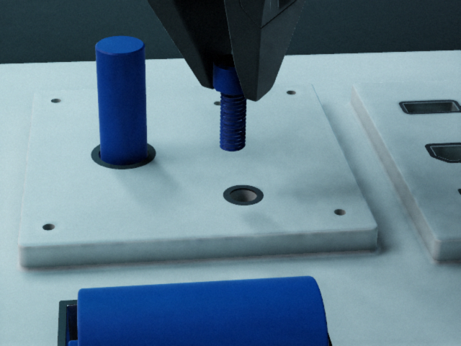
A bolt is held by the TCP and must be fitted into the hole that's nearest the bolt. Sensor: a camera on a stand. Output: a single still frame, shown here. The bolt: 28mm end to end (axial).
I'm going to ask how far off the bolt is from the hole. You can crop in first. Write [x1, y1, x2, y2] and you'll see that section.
[160, 30, 370, 240]
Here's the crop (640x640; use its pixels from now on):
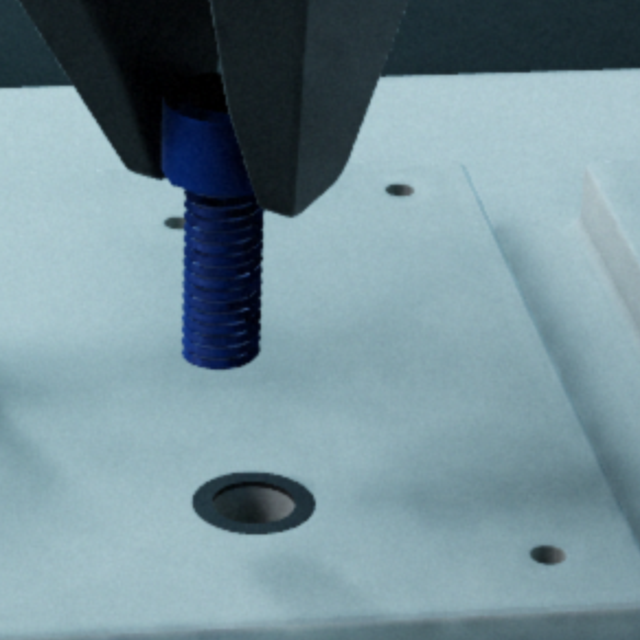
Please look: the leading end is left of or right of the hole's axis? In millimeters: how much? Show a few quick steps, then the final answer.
Leading end at [220, 351], hole at [253, 502]
Gap along the axis ≈ 18.2 mm
Pushed straight in, it lands at [217, 504]
Its miss has a component of 36.2 px left
Scale that way ≈ 9.43 px/mm
Offset = 36.2 / 9.43 = 3.8 mm
=> Left, 3.8 mm
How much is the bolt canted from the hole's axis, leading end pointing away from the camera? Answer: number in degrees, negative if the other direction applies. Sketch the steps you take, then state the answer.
If it were straight, the bolt would be seen about 62° from end-on
It's seen about 62° from end-on
Its rear end leans 62 - 62 = 0°
=> 0
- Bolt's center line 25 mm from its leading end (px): [225, 128]
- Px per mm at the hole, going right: 9.4
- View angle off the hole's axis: 60°
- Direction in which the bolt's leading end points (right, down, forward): [-0.02, 0.87, 0.49]
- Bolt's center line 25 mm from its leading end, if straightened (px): [225, 127]
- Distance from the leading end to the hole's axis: 3.9 mm
